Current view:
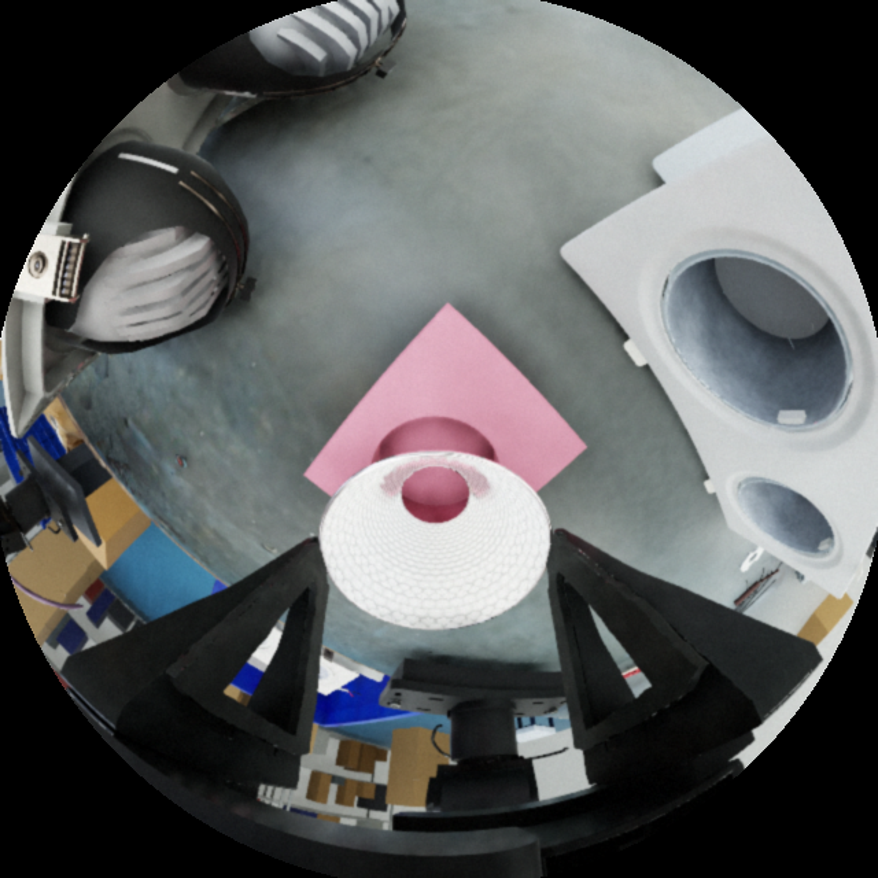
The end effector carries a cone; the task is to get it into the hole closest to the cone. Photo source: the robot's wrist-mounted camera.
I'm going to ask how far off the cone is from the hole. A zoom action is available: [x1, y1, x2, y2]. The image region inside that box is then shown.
[280, 310, 560, 590]
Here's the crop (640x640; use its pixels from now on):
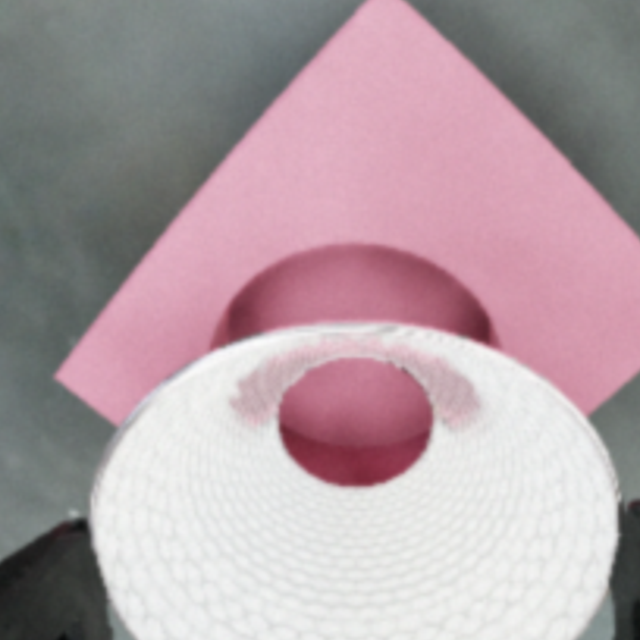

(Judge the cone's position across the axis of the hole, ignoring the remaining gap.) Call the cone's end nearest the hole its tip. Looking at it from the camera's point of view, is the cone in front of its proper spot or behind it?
behind

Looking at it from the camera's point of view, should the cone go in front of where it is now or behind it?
front

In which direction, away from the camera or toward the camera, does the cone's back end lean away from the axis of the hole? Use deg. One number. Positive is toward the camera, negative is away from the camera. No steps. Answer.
4

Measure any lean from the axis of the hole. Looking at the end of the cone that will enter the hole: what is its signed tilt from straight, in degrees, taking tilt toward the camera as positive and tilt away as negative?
-4°

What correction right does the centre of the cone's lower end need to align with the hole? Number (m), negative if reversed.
-0.0005

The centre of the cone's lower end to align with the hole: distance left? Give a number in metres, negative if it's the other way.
0.0005

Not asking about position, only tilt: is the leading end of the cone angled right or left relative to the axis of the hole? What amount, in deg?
left, 2°
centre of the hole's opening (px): (355, 385)
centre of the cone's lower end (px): (355, 424)
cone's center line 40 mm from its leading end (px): (356, 573)
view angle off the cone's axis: 30°
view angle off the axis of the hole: 31°
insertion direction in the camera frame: [0.02, -0.40, 0.92]
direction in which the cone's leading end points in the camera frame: [-0.01, -0.34, 0.94]
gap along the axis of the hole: 0.0028 m
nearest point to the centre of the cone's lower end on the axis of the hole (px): (354, 393)
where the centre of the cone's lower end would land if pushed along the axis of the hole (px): (356, 415)
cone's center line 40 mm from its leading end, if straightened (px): (346, 586)
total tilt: 4°
